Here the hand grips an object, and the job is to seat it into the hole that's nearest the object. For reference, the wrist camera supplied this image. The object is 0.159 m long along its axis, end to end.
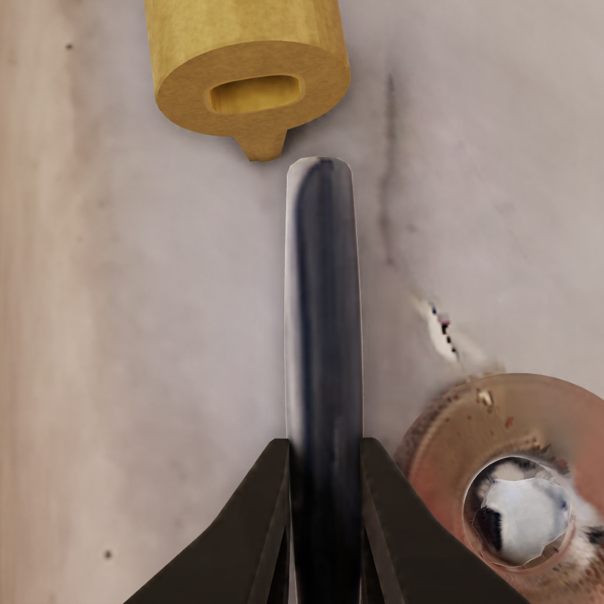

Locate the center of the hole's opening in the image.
(255, 95)
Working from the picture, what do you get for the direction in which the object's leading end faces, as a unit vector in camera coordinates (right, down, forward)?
[-0.02, -0.99, 0.14]
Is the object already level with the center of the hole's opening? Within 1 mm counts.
No
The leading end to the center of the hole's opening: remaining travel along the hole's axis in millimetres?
13.8 mm
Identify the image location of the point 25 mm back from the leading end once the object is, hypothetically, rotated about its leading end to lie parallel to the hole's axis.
(340, 286)
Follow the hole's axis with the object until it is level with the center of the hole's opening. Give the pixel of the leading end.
(308, 92)
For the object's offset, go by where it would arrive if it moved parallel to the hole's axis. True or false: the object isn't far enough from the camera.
False
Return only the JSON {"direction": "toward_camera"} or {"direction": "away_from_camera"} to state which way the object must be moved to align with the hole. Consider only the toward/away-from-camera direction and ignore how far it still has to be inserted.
{"direction": "toward_camera"}
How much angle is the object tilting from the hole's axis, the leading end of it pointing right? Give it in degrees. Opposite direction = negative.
8
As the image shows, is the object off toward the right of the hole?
Yes
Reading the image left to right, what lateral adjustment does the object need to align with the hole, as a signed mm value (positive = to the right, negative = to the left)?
-10.2 mm
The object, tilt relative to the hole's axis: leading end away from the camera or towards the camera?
Towards
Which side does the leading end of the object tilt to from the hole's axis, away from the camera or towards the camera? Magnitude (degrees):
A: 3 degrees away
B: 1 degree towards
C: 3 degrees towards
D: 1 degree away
C
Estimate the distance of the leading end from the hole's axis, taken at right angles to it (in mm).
10.5
